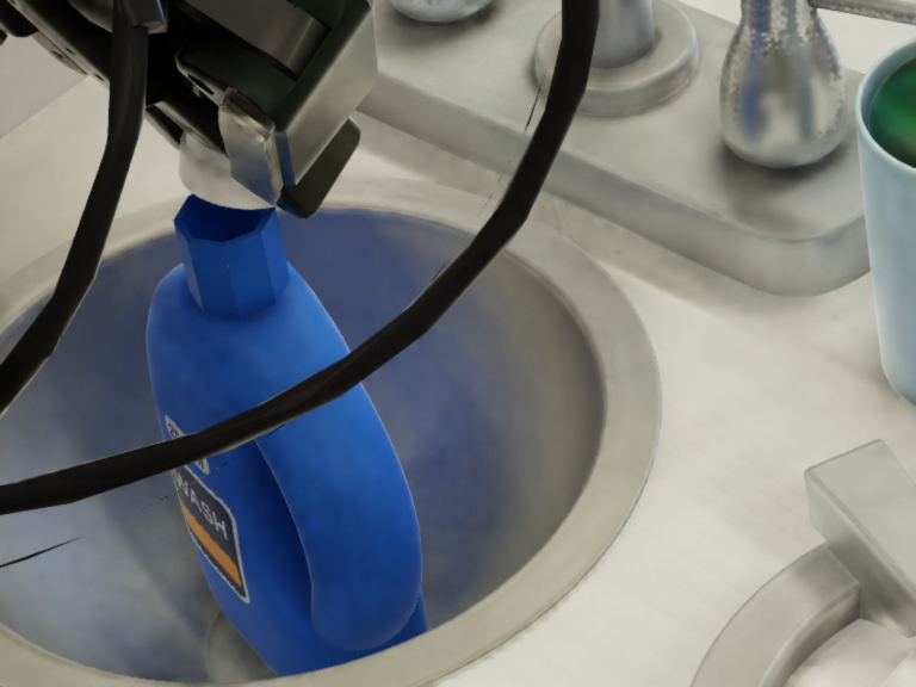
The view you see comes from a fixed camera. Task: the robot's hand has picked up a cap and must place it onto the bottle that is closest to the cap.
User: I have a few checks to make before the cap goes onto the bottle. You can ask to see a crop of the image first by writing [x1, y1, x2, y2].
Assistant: [90, 60, 350, 320]
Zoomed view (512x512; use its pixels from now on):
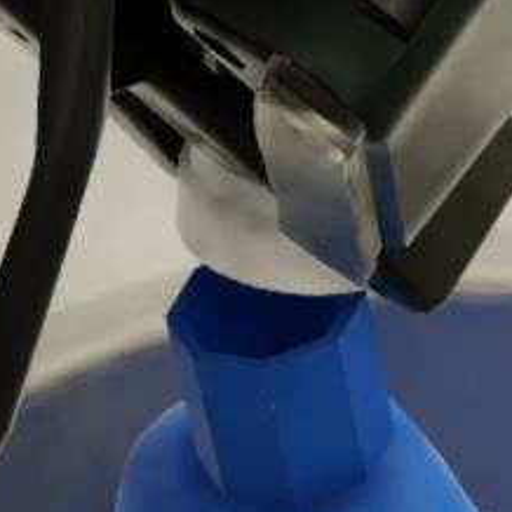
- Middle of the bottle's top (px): (265, 303)
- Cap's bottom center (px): (301, 228)
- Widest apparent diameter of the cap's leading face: 254 px
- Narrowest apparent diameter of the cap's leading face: 131 px
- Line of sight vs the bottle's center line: 51 degrees
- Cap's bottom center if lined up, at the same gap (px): (258, 273)
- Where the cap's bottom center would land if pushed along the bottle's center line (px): (308, 258)
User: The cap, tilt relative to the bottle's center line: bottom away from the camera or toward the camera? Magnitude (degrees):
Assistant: Toward, 5 degrees
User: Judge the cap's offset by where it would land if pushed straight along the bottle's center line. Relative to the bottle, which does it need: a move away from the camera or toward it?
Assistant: toward
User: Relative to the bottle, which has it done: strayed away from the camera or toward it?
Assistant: away
